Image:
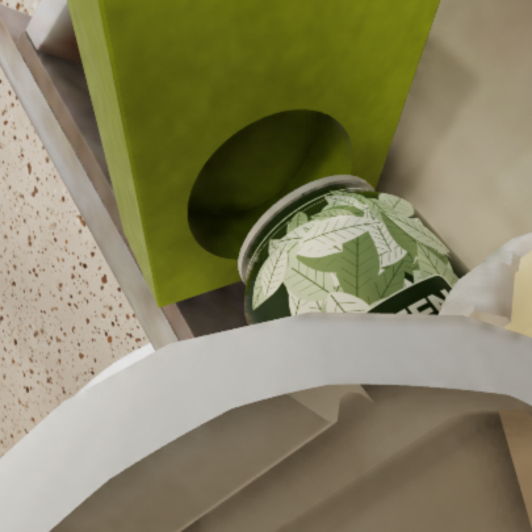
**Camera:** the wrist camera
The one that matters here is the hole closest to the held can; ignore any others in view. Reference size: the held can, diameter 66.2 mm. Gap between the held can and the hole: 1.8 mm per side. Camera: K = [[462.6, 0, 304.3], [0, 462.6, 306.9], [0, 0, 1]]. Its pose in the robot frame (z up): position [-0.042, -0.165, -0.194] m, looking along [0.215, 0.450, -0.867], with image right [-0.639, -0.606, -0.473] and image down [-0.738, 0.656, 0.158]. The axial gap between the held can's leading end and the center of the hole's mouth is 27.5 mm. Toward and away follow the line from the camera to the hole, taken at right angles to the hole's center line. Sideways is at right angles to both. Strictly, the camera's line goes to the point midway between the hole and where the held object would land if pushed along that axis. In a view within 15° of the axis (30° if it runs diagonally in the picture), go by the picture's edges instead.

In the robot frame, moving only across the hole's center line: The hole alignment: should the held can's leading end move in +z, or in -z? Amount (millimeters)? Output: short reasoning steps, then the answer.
Move right ≈ -0.7 mm, along [-0.11, -0.91, -0.40]
Move away from the camera ≈ 4.2 mm, along [-0.25, 0.41, -0.88]
z: -0.7 × -0.4 + 4.2 × -0.88 = -3.4 mm
Final answer: -z, 3.4 mm

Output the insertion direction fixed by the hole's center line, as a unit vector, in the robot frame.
[0.96, 0.00, -0.27]

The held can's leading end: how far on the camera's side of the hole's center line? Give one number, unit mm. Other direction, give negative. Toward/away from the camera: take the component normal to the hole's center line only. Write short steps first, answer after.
Leading end at [308, 237], hole at [275, 194]
Gap along the axis ≈ 27.5 mm
Pushed straight in, it lands at [272, 187]
Its miss has a component of 7.3 px towards the camera
Scale that way ≈ 1.75 px/mm
Offset = 7.3 / 1.75 = 4.2 mm
Final answer: +4.2

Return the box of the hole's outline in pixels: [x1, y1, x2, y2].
[187, 109, 353, 259]

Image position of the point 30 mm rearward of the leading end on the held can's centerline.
[354, 302]

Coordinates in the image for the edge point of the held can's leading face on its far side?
[329, 267]

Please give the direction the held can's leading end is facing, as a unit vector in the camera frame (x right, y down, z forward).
[-0.49, -0.76, 0.42]

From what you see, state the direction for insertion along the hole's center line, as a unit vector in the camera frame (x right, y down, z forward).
[-0.49, -0.75, 0.44]

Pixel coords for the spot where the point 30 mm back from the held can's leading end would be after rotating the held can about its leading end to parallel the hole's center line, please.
[354, 302]
